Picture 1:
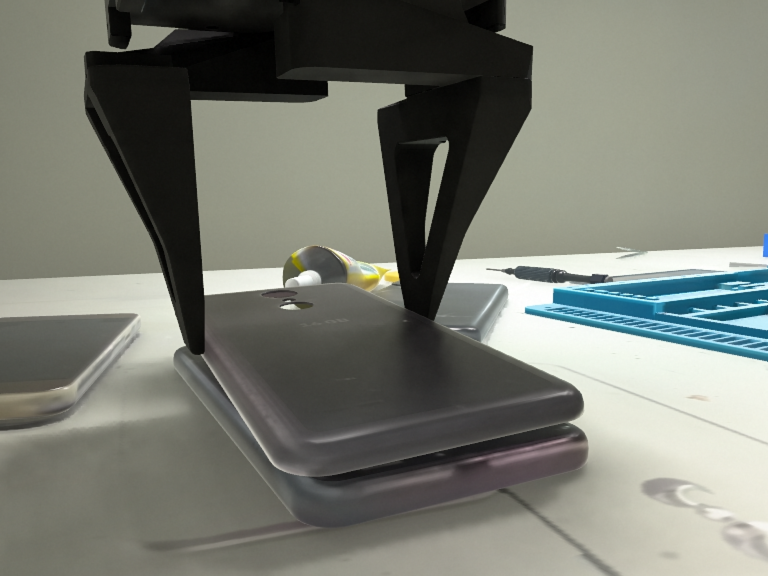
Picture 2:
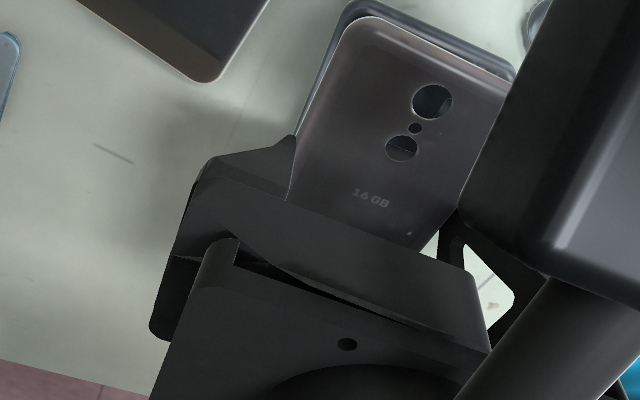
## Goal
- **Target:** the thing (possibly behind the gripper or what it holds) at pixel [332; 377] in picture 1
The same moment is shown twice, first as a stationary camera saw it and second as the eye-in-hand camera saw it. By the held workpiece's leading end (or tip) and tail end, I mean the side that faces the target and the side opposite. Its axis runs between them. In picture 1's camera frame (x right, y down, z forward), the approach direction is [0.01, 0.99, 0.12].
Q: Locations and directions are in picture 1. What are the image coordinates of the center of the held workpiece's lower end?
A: (331, 348)
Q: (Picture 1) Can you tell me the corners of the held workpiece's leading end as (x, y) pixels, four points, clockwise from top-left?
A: (171, 309), (349, 290), (603, 413), (287, 487)
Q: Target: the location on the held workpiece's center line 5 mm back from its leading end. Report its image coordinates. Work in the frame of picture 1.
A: (331, 331)
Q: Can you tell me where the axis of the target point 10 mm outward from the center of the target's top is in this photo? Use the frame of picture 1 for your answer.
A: (332, 344)
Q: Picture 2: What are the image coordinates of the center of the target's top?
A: (359, 190)
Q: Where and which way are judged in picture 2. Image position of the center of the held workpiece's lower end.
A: (357, 204)
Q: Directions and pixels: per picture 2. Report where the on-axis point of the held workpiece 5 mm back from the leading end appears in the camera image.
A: (357, 212)
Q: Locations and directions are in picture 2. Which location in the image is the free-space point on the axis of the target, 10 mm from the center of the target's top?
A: (359, 204)
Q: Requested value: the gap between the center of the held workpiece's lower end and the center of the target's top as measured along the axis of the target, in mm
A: 9.2 mm
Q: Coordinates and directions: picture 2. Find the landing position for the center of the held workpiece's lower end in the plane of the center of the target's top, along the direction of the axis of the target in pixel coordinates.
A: (357, 191)
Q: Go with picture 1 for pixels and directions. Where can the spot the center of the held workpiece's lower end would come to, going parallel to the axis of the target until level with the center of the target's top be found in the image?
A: (332, 378)
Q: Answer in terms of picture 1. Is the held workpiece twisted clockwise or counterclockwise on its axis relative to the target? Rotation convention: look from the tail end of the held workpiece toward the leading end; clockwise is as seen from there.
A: clockwise
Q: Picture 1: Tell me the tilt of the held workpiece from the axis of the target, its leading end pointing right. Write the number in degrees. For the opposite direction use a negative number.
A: 1
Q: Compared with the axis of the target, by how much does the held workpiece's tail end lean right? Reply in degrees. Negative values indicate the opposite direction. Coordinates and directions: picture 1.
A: -1
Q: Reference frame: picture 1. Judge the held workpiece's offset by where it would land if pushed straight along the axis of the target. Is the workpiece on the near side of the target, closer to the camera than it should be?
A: Yes
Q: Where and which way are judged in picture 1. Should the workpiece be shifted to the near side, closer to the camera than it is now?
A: No
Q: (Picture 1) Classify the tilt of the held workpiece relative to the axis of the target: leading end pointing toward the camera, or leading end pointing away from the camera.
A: away
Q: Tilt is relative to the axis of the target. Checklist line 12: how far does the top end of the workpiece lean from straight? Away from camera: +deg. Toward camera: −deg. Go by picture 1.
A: -5°
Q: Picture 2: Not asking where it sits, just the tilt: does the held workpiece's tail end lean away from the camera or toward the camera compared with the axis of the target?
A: away
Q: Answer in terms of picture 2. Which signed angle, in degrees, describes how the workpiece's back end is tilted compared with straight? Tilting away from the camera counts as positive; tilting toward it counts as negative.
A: +3°
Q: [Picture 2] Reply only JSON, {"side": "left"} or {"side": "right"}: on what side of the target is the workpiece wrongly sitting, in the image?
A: {"side": "left"}
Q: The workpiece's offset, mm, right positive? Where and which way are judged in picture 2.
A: -0.8 mm
